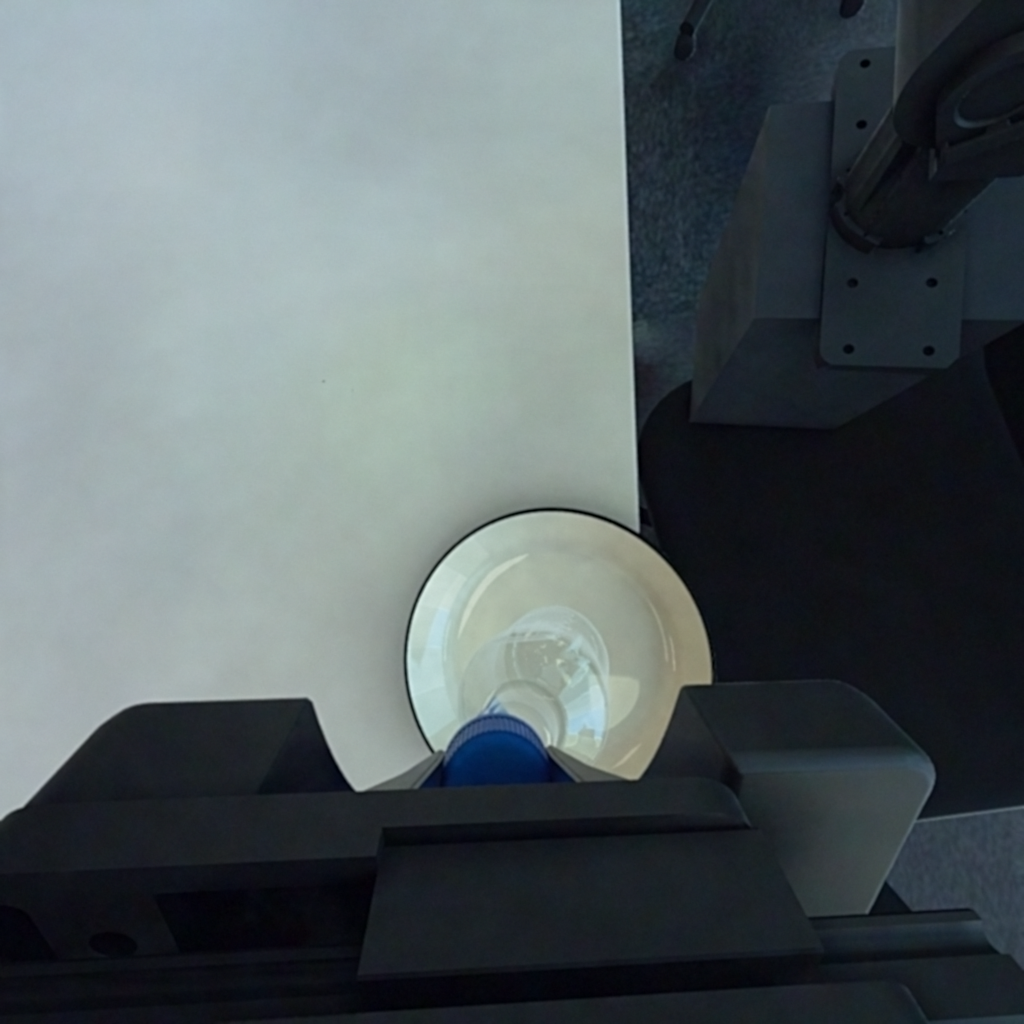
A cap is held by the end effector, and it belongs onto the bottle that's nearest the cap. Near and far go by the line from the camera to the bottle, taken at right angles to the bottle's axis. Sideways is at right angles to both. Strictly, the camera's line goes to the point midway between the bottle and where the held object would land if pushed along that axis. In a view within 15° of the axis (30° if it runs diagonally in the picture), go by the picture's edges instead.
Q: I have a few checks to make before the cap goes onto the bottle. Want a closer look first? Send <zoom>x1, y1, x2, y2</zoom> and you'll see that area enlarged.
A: <zoom>390, 650, 610, 870</zoom>
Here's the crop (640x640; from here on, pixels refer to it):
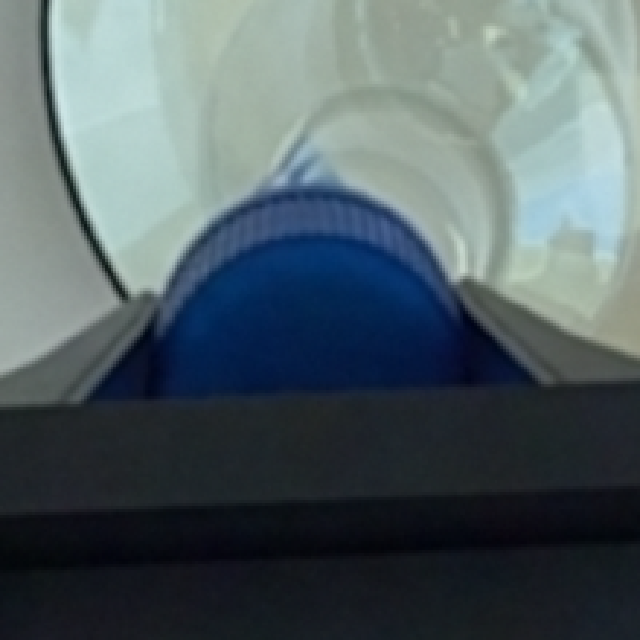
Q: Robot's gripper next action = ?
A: Tilt the cap's tail end 12 degrees left and 8 degrees to the far side, pivoting on its leading end. Shift the cap 1.5 mm right and 3.0 mm to the near side. Then guide it straight on.
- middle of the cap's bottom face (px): (307, 340)
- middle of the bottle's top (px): (359, 270)
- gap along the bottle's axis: 14.2 mm
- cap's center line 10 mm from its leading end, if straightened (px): (284, 385)
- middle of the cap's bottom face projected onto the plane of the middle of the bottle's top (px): (335, 286)
